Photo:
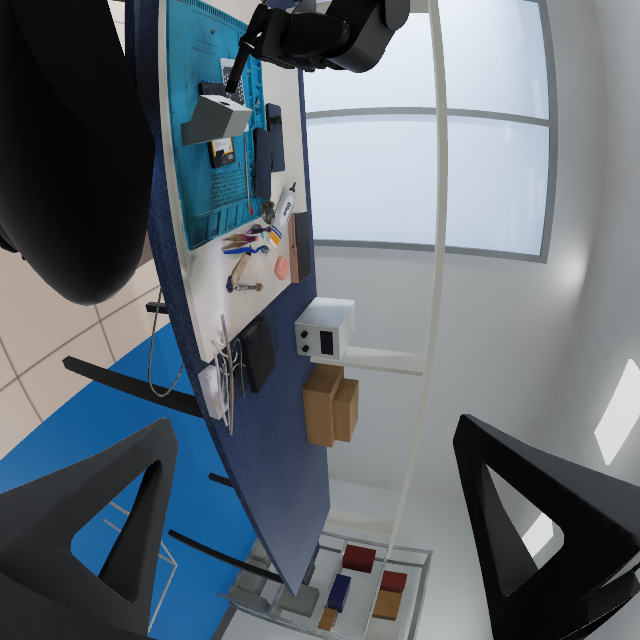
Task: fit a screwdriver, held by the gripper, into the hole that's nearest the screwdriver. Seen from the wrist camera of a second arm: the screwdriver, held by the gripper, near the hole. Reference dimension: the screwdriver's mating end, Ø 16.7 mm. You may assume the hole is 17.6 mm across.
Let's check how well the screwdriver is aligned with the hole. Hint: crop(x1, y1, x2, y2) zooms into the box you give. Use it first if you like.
crop(190, 40, 290, 140)
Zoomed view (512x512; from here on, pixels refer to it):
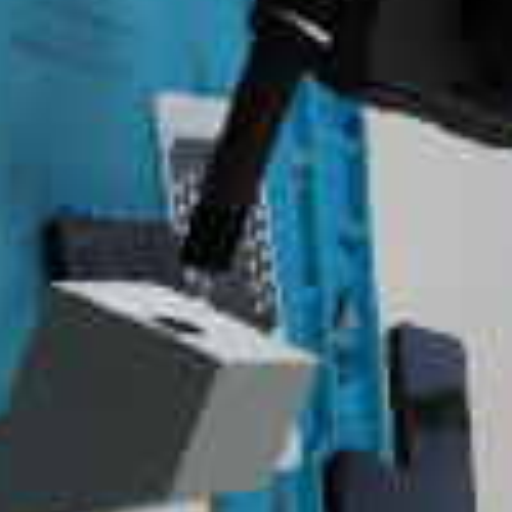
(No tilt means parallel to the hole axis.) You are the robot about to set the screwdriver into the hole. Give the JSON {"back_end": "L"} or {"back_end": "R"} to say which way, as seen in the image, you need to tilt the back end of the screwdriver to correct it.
{"back_end": "R"}
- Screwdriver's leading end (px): (202, 268)
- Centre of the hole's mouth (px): (178, 325)
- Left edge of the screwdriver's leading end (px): (175, 262)
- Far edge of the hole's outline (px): (180, 320)
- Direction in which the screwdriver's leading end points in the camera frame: [-0.37, 0.72, 0.58]
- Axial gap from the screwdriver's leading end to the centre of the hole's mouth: 19.1 mm
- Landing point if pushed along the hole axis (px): (179, 325)
